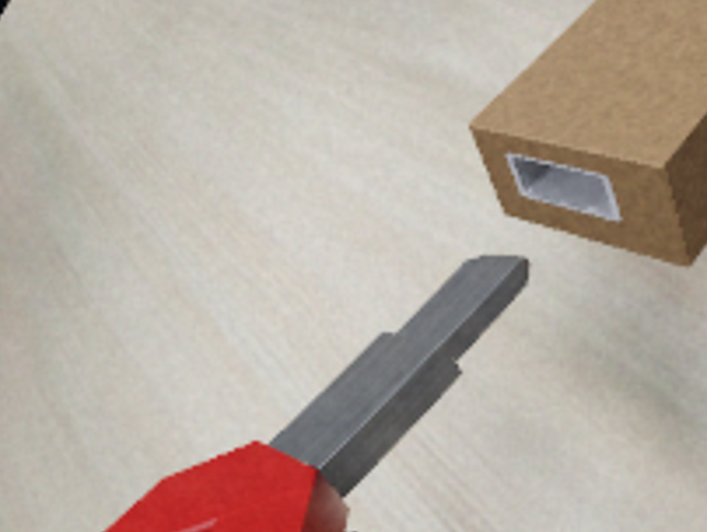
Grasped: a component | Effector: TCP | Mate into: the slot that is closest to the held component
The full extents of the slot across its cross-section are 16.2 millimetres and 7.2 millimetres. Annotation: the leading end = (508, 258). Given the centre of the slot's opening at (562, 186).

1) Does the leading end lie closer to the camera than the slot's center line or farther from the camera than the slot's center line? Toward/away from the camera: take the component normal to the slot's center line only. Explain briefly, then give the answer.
Leading end at (508, 258), slot at (562, 186)
Gap along the axis ≈ 6.1 mm
Pushed straight in, it lands at (533, 232)
Its miss has a component of 53.0 px farther from the camera
Scale that way ≈ 3.59 px/mm
Offset = 53.0 / 3.59 = 14.8 mm
So: Farther

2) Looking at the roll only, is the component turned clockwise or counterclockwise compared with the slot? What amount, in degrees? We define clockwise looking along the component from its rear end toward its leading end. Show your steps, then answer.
Across its leading end, its midline runs from (503, 251) to (513, 265)
Matched to the slot, that would run from (505, 251) to (511, 265)
So it's rolled about 16° counterclockwise
So: 16 degrees counterclockwise

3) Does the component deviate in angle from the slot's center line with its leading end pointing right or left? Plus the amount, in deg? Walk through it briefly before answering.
Leading end at (508, 258)
50 mm back along its center line: (267, 506)
If it were straight, that would be at (264, 503)
The difference has a component of 4.5 px right
At about 7.61 px/mm, that's 4.5 / 7.61 = 0.6 mm
Its rear end leans asin(0.6 / 50) = 1° that way, so its leading end points left
So: 1 degree left
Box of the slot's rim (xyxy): [511, 155, 615, 218]
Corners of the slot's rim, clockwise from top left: (511, 155), (602, 177), (615, 218), (525, 194)
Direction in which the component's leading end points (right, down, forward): [0.71, -0.60, 0.37]
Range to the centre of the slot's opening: 13.9 cm
